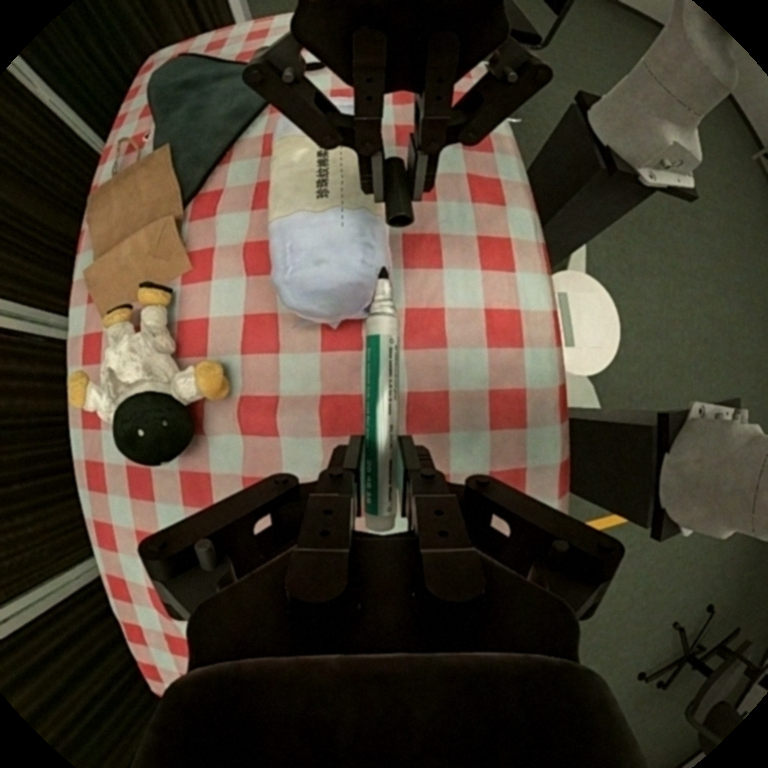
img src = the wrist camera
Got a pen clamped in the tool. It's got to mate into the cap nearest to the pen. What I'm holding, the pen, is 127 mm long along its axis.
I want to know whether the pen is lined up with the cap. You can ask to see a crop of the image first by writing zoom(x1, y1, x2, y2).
zoom(290, 160, 450, 320)
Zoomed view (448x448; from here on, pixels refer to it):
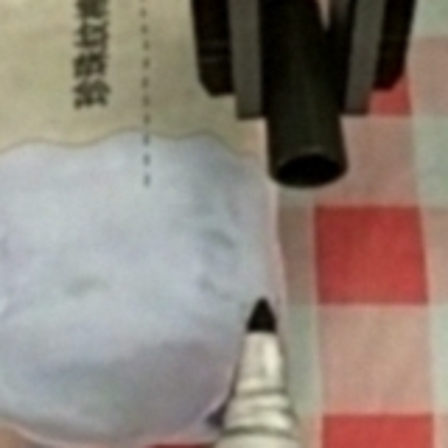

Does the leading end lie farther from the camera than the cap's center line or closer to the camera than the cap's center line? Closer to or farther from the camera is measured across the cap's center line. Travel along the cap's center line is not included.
Closer

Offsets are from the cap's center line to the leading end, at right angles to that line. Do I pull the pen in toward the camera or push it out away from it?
Push it out away from the camera, 14.0 mm.

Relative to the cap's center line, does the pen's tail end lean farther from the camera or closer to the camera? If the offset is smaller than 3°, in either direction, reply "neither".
neither

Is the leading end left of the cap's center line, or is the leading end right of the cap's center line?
Left
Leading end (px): (262, 299)
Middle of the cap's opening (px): (308, 171)
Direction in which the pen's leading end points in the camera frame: [0.01, -1.00, 0.03]
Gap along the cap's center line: 32.9 mm
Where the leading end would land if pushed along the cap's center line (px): (248, 141)
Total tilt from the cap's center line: 5.1°
